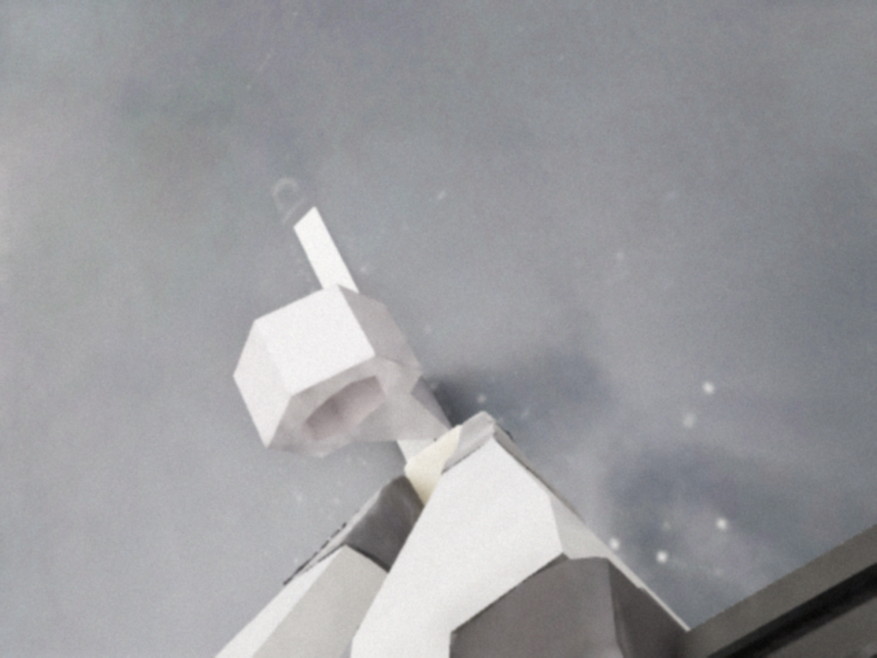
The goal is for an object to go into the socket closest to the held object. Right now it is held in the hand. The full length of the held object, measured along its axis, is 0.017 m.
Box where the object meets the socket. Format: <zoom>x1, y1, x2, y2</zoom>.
<zoom>260, 200, 610, 550</zoom>
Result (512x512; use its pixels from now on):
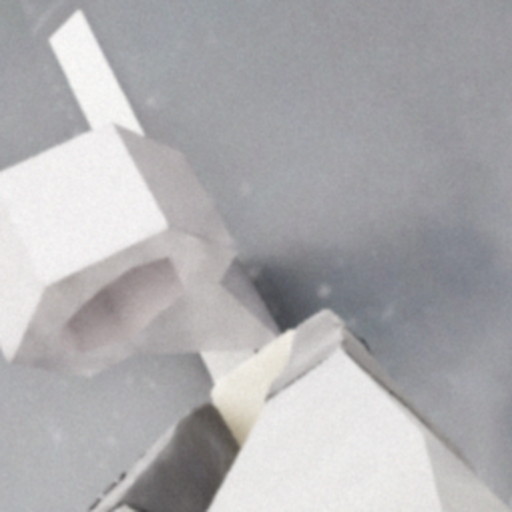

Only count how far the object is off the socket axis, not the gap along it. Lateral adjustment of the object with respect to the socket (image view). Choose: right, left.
Left

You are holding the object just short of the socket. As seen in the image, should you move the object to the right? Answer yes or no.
No

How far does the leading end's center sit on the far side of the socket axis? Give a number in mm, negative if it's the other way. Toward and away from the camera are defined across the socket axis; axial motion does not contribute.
-2.9

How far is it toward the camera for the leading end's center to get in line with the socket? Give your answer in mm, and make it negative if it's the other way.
-2.9

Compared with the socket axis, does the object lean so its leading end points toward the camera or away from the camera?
Toward

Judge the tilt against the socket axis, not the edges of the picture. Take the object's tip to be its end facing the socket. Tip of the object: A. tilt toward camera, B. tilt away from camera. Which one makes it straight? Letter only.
B
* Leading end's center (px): (258, 355)
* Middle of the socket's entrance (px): (125, 306)
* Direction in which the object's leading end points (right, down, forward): [-0.52, -0.82, 0.26]
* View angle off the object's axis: 81°
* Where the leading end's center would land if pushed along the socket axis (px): (201, 254)
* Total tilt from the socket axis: 14°
